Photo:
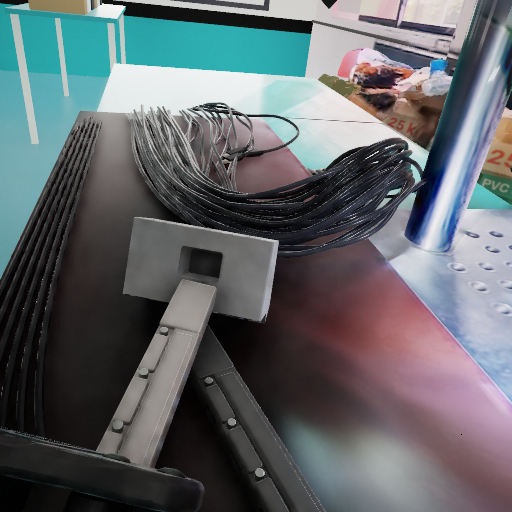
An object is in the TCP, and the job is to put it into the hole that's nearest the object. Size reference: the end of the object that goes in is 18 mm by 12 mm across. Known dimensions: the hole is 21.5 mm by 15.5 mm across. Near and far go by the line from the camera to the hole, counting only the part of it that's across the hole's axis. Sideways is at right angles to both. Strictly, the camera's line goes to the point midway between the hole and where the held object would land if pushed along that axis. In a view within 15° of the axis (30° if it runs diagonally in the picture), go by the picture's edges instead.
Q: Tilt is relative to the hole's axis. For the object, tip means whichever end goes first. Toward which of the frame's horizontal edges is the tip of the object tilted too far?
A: Toward the top edge

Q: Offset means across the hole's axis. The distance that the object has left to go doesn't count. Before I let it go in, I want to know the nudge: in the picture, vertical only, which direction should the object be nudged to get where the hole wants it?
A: Up

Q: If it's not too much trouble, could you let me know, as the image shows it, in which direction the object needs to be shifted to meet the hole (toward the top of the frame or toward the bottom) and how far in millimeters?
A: Toward the top of the frame, 12.3 mm

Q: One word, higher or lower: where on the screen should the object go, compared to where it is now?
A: higher

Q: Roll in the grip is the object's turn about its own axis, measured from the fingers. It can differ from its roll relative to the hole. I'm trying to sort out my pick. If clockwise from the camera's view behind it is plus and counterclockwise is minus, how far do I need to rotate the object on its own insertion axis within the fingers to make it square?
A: -12°

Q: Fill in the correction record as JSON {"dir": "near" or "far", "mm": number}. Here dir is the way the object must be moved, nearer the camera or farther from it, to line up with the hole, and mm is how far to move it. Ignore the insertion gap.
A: {"dir": "near", "mm": 4.7}

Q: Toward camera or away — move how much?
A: 4.7 mm toward the camera.

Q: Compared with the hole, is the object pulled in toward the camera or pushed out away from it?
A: Pushed out

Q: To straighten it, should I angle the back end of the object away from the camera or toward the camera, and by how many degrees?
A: Toward the camera, 13 degrees

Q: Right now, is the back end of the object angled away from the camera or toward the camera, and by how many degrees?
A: Away from the camera, 13 degrees

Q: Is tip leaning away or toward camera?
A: toward

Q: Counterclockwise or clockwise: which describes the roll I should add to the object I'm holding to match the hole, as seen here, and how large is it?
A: Counterclockwise, 5°.

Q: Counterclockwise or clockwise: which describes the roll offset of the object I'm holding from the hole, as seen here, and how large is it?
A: Clockwise, 5°.
